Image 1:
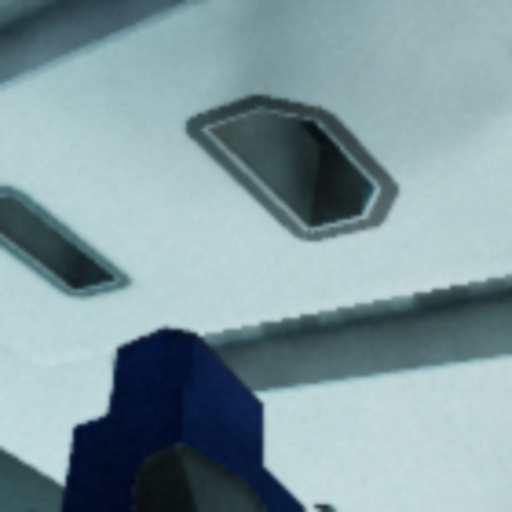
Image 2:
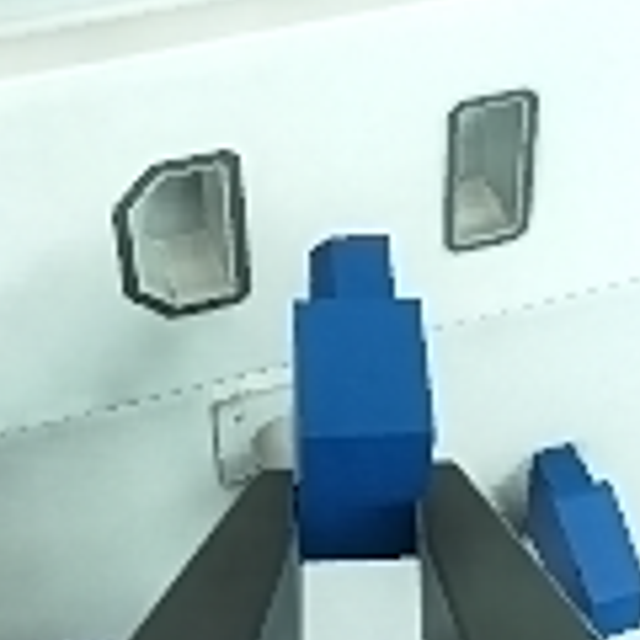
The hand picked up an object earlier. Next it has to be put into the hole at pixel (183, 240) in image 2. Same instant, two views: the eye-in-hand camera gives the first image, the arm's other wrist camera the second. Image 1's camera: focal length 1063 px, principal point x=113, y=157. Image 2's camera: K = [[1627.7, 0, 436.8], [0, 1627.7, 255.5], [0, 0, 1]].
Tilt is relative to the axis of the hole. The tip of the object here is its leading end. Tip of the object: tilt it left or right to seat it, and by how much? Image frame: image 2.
Left by 15°

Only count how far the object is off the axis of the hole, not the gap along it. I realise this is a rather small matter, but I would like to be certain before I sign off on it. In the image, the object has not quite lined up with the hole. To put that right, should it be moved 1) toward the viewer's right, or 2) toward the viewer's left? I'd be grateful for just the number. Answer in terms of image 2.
2

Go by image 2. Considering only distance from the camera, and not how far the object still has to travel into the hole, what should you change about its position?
Move it farther from the camera

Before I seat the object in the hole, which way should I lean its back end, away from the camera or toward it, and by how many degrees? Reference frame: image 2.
Toward the camera, by 3 degrees.

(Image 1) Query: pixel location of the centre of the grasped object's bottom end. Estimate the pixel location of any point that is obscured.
x=196, y=381

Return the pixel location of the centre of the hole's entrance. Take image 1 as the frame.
x=301, y=169

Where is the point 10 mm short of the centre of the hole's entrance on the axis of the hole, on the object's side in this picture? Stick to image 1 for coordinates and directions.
x=289, y=252

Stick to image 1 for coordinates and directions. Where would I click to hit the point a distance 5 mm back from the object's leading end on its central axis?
x=194, y=422

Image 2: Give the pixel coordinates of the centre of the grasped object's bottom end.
x=346, y=289

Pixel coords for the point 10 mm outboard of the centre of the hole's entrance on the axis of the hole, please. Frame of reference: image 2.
x=205, y=298

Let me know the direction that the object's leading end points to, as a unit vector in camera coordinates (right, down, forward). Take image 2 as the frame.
[-0.10, -0.74, 0.66]

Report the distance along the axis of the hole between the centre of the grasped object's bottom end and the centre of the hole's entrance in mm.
19.0 mm

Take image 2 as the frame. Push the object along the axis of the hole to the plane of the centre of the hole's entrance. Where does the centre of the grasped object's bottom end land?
x=295, y=180

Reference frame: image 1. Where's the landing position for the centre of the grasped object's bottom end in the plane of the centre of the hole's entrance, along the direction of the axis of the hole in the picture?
x=225, y=226
